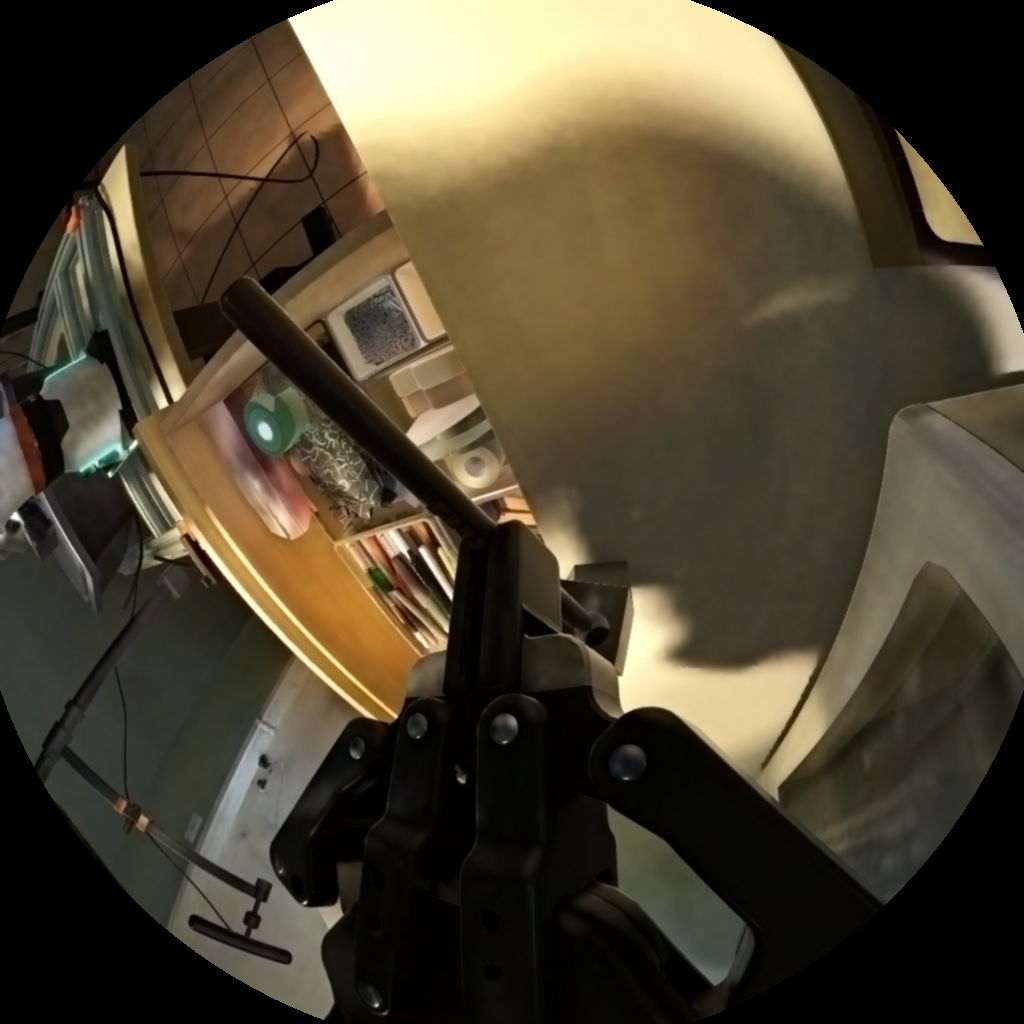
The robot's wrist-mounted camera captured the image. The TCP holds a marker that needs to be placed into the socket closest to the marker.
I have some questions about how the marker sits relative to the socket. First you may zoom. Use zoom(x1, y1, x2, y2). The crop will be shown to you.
zoom(540, 600, 640, 700)
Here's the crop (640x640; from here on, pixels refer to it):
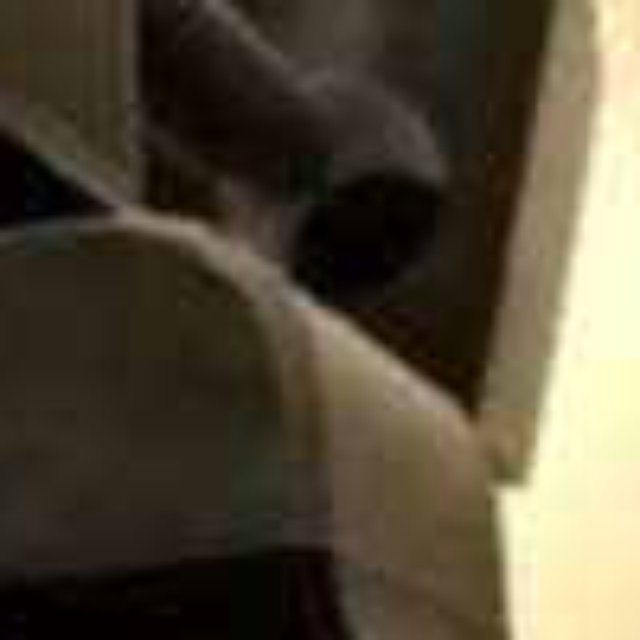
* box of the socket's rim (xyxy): [221, 83, 442, 300]
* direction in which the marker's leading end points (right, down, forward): [0.53, 0.57, 0.63]
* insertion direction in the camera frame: [0.35, 0.50, 0.79]
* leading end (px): (325, 189)
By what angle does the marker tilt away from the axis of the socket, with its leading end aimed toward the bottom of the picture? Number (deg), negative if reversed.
8
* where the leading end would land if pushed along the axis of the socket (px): (333, 201)
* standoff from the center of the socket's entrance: 2.8 mm
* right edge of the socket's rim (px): (443, 175)
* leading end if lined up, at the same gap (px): (323, 179)
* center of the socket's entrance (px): (331, 191)
